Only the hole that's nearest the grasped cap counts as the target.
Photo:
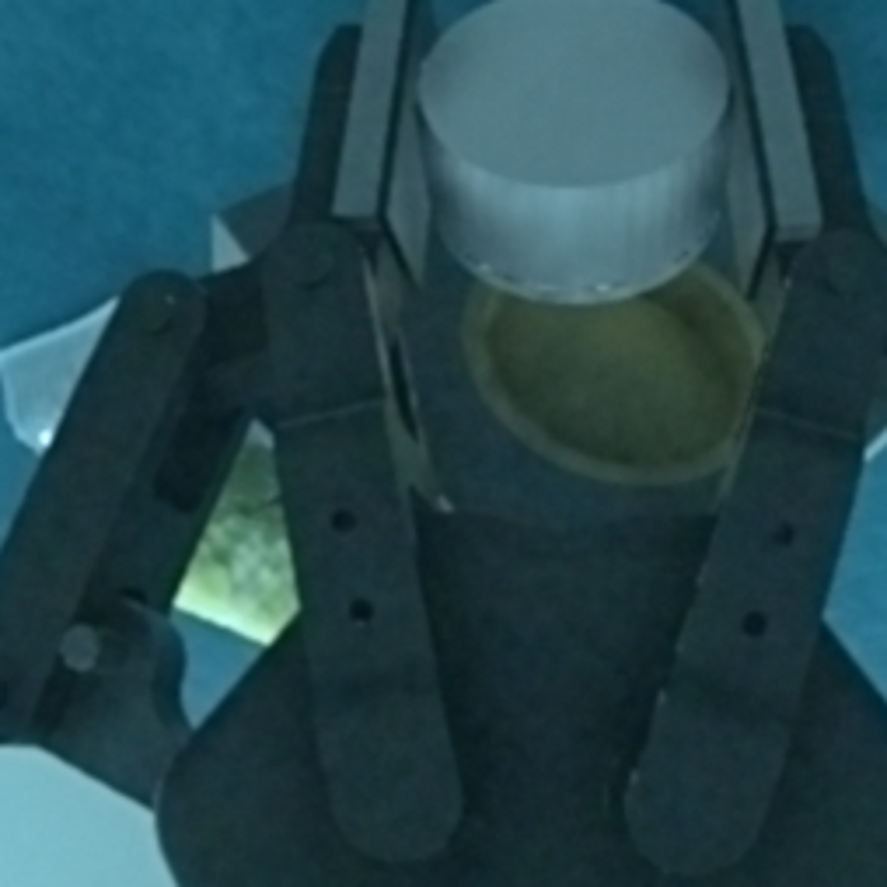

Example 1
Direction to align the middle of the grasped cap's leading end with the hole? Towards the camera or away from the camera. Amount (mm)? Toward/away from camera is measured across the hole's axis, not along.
away, 5 mm
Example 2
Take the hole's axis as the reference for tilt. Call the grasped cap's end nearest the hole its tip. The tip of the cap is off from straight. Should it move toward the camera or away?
toward
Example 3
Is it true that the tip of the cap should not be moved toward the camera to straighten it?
No
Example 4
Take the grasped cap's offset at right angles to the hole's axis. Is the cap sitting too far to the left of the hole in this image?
Yes
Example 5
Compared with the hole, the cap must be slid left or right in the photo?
Right
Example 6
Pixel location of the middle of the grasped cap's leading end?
(577, 188)
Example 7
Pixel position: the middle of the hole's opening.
(623, 344)
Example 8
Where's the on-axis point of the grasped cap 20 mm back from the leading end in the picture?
(574, 81)
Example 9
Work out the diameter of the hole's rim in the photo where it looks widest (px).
281 px
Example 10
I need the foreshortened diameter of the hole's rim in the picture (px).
214 px
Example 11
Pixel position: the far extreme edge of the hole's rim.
(654, 251)
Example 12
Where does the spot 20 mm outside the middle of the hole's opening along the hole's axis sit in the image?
(657, 266)
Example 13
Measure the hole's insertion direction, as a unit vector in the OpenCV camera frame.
[-0.21, 0.68, 0.70]
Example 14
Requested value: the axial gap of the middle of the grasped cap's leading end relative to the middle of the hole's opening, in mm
34 mm
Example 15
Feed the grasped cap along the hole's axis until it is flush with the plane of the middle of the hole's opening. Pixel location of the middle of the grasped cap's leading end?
(529, 334)
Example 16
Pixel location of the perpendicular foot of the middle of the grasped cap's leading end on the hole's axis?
(684, 202)
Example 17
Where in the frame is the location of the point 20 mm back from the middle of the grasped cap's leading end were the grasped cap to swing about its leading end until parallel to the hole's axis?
(612, 78)
